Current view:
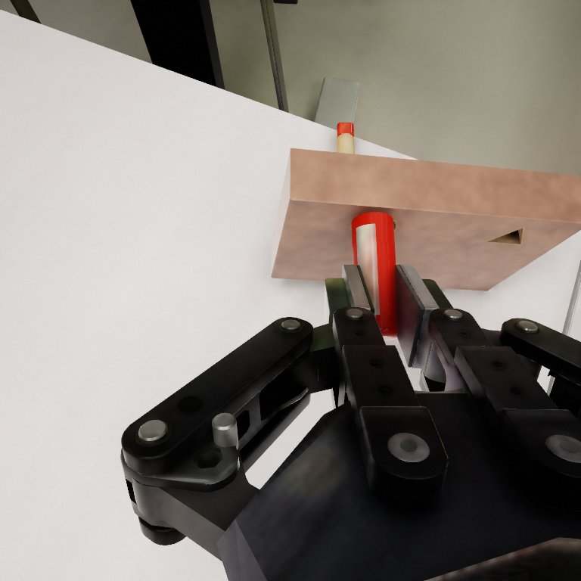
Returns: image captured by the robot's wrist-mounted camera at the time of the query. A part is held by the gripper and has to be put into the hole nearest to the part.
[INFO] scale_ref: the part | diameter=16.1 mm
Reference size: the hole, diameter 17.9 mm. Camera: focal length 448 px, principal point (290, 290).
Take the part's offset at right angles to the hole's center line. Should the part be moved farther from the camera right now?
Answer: Yes

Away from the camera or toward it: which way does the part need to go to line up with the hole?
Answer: away

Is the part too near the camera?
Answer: Yes

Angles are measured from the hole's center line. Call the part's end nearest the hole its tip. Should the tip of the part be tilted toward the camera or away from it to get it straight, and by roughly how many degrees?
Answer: Away from the camera, 4°
